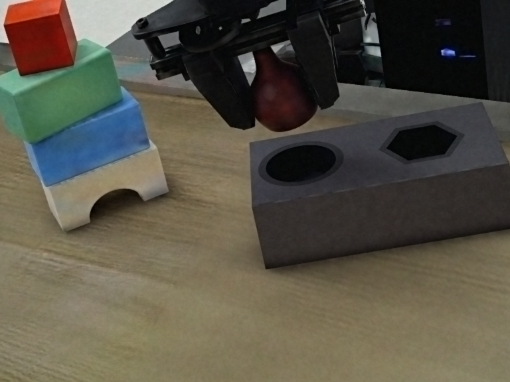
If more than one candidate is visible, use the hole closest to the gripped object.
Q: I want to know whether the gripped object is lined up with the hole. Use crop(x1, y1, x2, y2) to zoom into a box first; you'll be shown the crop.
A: crop(180, 0, 410, 230)
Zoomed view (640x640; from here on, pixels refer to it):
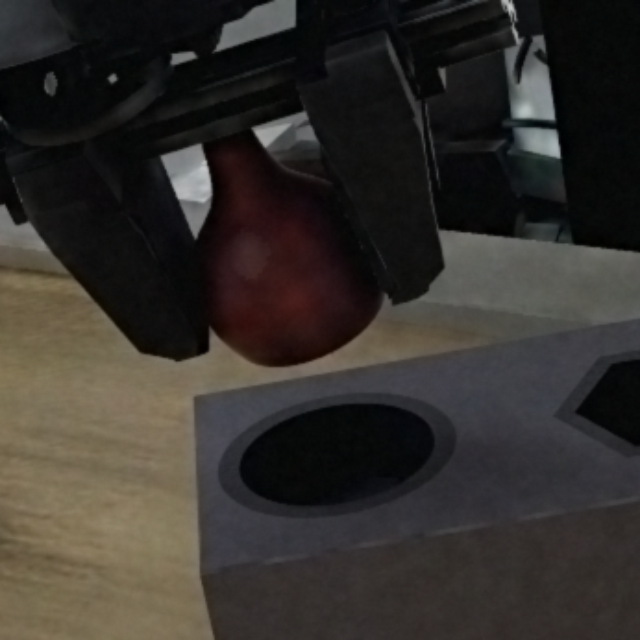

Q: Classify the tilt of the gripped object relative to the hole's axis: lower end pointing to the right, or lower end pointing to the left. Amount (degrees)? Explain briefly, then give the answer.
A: Lower end at (308, 311)
30 mm back along its center line: (243, 174)
If it were straight, that would be at (277, 151)
The difference has a component of 37.2 px to the left
At about 6.11 px/mm, that's 37.2 / 6.11 = 6.1 mm
Its top leans asin(6.1 / 30) = 12° that way, so its lower end points to the right
Answer: Right, 12°

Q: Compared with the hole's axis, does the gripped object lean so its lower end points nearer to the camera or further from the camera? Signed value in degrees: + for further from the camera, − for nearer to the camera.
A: +8

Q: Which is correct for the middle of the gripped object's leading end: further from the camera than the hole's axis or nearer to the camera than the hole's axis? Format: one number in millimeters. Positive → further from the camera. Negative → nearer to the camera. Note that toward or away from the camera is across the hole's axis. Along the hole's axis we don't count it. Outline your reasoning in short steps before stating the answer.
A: Lower end at (308, 311), hole at (336, 453)
Gap along the axis ≈ 29.9 mm
Pushed straight in, it lands at (336, 462)
Its miss has a component of 8.6 px nearer to the camera
Scale that way ≈ 2.83 px/mm
Offset = 8.6 / 2.83 = 3.0 mm
Answer: -3.0

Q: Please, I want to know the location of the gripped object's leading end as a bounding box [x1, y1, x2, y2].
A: [228, 255, 389, 369]

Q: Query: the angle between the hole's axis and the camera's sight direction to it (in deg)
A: 60°

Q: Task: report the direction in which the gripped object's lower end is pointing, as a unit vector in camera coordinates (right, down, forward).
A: [0.37, 0.71, 0.61]

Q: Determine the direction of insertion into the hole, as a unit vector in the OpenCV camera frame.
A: [0.18, 0.84, 0.51]
